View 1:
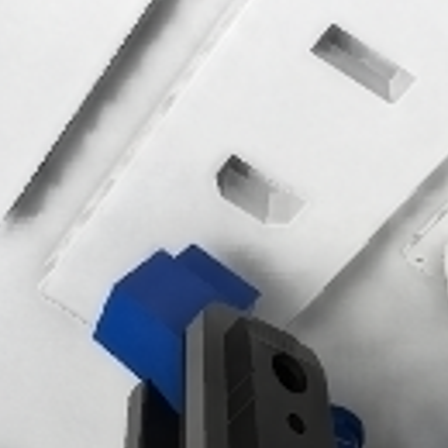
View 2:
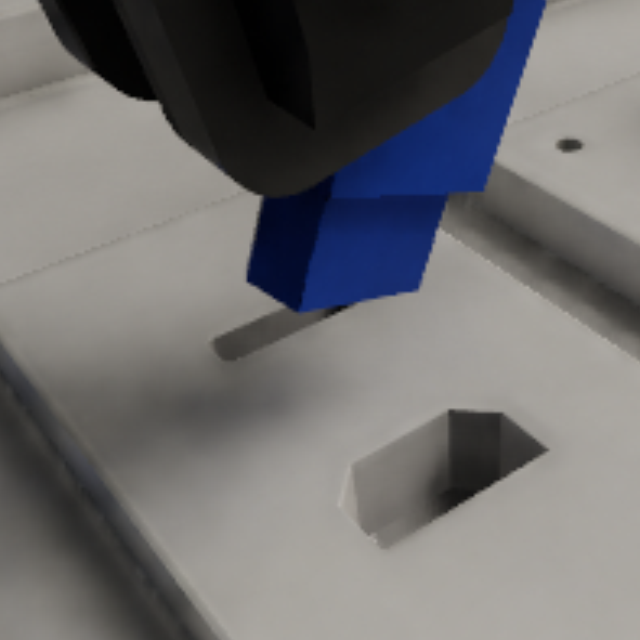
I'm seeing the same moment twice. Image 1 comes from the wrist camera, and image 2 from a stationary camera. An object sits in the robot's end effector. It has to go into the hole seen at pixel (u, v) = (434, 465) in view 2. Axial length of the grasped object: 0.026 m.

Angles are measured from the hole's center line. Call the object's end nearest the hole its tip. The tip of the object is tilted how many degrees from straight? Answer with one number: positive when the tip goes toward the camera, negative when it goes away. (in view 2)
+14°

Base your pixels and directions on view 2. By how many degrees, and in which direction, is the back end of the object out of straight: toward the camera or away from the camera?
14°, away from the camera

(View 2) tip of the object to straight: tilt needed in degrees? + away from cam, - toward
+14°

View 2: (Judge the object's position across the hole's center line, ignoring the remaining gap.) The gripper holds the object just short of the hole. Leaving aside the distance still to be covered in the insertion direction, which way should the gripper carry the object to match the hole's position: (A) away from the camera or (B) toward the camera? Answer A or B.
B

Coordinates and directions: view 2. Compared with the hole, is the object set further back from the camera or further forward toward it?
Further back

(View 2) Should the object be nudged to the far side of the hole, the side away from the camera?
No

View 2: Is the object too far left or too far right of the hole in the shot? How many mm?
Left, 8 mm

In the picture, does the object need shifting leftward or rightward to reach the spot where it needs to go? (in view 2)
It needs shifting rightward.

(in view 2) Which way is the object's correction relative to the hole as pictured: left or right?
Right

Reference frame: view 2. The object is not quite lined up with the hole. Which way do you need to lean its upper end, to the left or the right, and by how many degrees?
To the left, 20°

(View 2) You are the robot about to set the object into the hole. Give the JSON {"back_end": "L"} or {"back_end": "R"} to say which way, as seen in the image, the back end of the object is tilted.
{"back_end": "R"}
